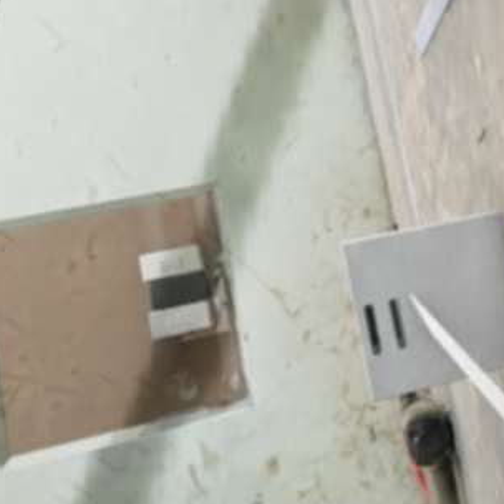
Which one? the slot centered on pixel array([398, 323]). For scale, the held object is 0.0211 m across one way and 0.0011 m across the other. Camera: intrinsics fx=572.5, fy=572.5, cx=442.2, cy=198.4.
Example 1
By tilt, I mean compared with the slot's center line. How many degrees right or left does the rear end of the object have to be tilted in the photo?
7° left.

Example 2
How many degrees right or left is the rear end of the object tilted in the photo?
7° right.

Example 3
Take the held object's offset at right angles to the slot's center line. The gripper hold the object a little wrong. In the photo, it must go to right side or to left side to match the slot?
Left side

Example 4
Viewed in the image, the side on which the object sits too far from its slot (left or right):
Right

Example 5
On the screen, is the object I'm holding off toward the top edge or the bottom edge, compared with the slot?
top

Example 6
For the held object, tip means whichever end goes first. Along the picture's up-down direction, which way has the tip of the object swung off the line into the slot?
Upward

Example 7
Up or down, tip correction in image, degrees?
Down 9°

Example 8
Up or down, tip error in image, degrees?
Up 9°

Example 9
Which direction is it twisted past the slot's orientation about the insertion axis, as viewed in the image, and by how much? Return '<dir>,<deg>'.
counterclockwise,19
